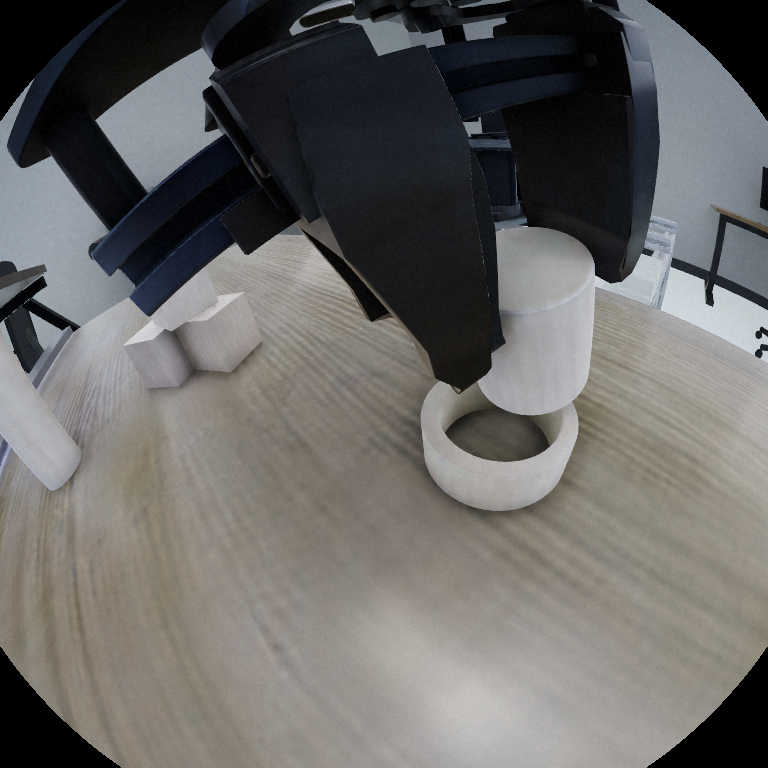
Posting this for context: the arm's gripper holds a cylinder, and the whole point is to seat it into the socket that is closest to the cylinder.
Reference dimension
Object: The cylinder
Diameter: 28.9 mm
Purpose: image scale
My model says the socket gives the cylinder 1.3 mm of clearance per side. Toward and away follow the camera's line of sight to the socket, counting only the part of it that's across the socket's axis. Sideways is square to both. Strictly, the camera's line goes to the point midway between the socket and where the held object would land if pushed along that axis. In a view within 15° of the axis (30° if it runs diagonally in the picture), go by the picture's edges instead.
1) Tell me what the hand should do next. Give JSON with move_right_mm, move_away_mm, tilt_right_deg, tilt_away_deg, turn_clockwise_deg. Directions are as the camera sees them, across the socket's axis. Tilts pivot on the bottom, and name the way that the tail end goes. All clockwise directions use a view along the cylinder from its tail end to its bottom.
{"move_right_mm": -6.2, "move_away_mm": -7.3, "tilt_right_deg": 10, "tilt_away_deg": 16, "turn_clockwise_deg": 0}
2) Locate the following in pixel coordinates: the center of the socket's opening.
(501, 409)
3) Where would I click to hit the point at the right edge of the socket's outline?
(562, 419)
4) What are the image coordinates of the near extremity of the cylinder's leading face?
(529, 415)
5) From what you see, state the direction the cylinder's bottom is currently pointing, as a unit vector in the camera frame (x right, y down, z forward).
[0.40, 0.59, 0.70]
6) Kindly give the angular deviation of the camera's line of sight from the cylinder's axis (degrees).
40 degrees
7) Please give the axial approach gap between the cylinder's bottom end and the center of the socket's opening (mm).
10 mm
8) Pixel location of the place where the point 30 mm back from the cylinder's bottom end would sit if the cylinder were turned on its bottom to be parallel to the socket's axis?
(543, 244)
